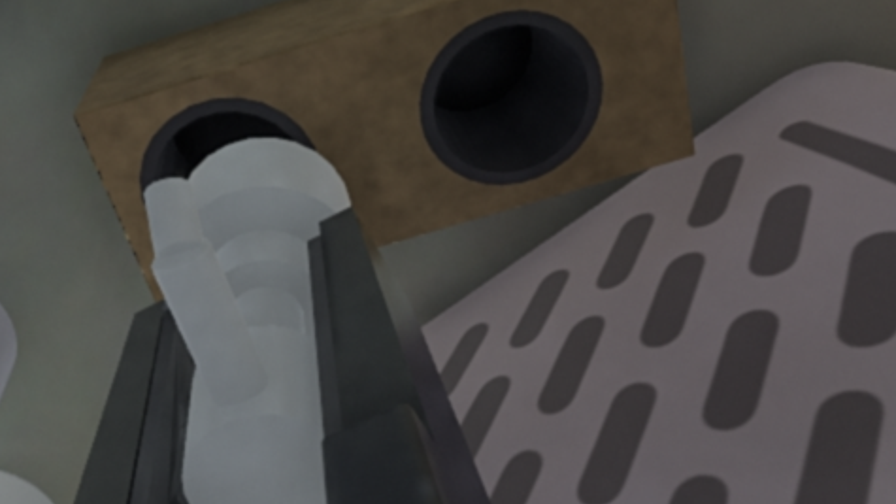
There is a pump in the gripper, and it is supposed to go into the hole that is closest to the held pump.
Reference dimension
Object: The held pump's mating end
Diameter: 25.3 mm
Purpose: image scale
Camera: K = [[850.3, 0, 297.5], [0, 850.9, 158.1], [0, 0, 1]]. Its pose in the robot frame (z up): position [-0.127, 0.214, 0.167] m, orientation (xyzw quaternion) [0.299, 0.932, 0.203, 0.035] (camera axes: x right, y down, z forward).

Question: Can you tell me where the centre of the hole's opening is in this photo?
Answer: (232, 185)
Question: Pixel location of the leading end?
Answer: (265, 215)
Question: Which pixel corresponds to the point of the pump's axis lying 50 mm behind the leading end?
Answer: (262, 462)
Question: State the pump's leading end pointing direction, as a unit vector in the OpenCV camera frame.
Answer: [-0.03, -0.39, 0.92]
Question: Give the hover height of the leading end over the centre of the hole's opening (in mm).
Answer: 23 mm
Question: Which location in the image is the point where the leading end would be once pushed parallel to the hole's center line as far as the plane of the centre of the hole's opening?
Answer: (262, 152)
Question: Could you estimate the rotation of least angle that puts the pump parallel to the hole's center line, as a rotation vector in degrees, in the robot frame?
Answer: [-1, -1, 0]
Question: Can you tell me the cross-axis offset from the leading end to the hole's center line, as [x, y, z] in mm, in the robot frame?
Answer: [7.8, 1.9, 0.0]
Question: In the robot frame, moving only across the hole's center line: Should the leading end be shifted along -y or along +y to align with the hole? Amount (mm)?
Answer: +y, 2 mm
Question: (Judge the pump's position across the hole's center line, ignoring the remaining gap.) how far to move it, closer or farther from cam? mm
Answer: farther, 6 mm
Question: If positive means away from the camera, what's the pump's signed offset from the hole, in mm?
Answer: -6 mm
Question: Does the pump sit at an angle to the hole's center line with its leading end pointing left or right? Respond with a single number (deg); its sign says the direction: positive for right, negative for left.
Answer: 1
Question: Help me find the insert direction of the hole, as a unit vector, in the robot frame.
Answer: [0.00, 0.00, -1.00]
